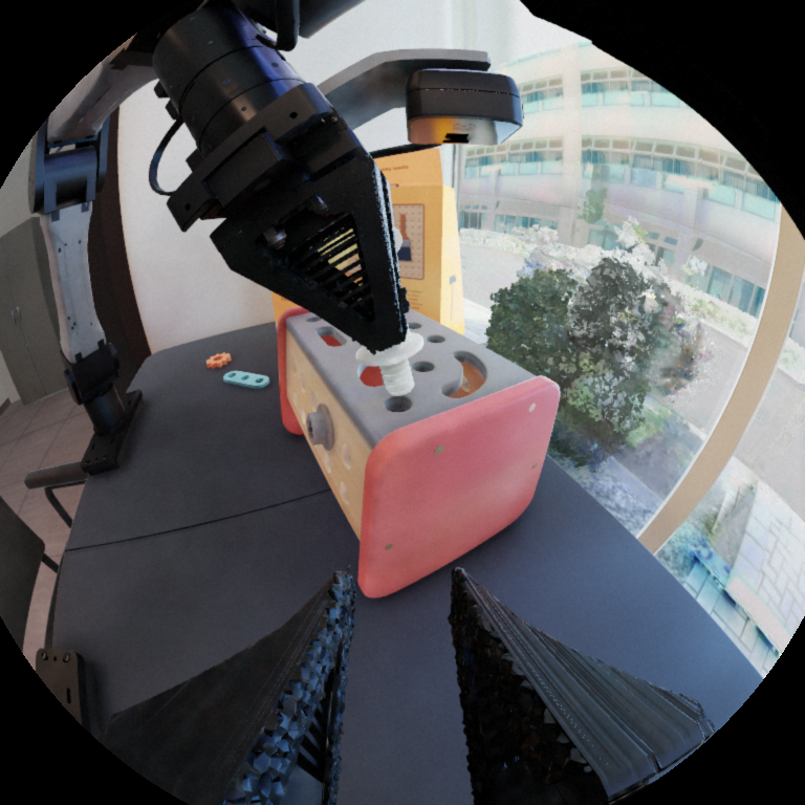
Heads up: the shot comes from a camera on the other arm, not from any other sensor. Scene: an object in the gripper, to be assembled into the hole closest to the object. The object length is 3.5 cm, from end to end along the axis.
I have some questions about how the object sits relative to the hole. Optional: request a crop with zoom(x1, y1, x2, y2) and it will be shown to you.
zoom(350, 330, 470, 450)
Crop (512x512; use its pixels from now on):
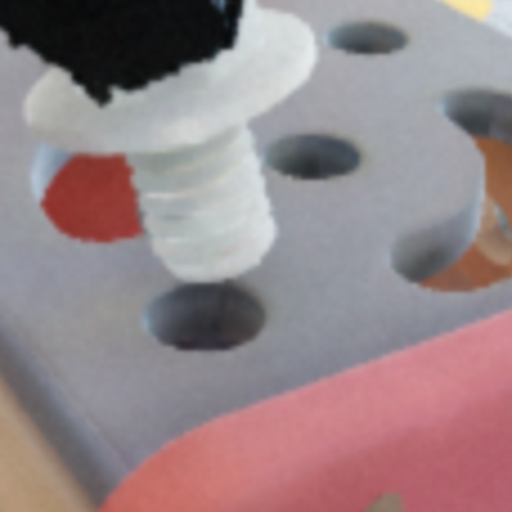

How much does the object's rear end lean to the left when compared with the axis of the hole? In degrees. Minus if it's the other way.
14

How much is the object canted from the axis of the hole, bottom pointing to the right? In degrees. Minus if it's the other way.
14

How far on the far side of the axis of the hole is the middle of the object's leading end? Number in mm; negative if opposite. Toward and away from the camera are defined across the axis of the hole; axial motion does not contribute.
-2.8

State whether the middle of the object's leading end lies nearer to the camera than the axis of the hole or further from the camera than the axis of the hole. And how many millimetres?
2.8 mm nearer

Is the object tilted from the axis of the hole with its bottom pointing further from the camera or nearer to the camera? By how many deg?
2 degrees nearer

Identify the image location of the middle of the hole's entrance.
(205, 315)

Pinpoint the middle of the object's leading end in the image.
(221, 257)

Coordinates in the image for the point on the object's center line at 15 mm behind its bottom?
(191, 148)

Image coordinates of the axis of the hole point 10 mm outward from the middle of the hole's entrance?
(205, 248)

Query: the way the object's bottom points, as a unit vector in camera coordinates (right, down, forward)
[0.23, 0.83, 0.51]

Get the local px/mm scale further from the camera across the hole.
4.4

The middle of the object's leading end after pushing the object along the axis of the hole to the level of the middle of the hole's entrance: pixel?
(220, 327)
